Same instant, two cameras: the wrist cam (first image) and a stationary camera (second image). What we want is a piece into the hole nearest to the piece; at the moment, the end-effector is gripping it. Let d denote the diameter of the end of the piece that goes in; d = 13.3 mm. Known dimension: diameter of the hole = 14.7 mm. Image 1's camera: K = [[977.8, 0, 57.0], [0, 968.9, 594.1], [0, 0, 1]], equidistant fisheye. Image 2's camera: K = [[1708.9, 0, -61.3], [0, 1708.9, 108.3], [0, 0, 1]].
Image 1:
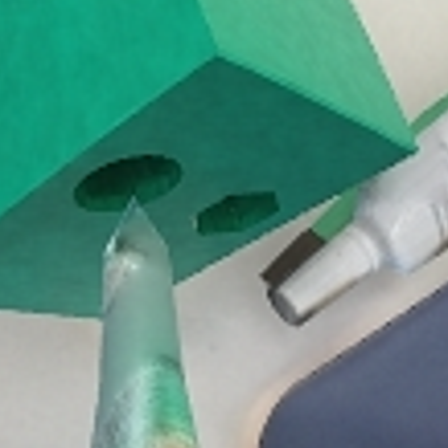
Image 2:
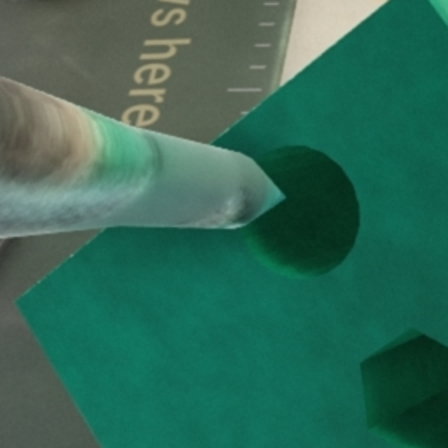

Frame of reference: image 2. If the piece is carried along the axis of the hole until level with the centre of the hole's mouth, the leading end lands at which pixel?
(298, 194)
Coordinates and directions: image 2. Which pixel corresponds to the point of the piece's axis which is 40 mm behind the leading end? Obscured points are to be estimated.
(22, 162)
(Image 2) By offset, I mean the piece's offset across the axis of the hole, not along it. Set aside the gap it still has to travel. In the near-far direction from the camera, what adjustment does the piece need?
Move it farther from the camera.
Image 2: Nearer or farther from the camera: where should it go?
farther
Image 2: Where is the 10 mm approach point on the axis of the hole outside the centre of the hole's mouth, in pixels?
(254, 223)
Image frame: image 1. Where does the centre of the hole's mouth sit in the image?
(128, 184)
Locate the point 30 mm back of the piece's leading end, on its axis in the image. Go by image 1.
(143, 407)
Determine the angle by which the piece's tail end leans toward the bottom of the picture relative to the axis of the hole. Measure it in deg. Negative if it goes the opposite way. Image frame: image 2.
-13
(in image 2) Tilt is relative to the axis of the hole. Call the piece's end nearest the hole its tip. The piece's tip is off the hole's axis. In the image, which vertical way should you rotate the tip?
Up
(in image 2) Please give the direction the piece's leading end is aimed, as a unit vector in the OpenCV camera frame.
[0.75, 0.12, 0.65]
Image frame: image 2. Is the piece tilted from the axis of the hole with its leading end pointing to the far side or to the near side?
near side
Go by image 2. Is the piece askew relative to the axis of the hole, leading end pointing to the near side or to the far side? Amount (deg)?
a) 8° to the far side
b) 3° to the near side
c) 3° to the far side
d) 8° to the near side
d
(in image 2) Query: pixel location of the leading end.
(286, 197)
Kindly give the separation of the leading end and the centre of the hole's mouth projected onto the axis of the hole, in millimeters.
2.9 mm
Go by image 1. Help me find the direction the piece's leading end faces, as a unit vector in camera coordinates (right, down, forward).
[-0.01, -0.98, 0.22]
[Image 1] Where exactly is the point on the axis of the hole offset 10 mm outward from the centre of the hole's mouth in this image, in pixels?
(148, 250)
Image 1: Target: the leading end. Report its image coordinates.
(133, 196)
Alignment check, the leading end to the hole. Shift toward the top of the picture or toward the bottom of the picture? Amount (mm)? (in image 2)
down, 1.8 mm
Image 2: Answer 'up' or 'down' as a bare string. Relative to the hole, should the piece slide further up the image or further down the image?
down
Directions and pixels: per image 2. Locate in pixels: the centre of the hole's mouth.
(296, 212)
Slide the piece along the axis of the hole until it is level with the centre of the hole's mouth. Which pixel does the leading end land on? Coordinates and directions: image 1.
(127, 178)
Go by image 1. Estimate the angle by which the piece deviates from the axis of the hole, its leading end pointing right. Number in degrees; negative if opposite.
11
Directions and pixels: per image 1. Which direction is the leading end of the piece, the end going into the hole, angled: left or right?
right
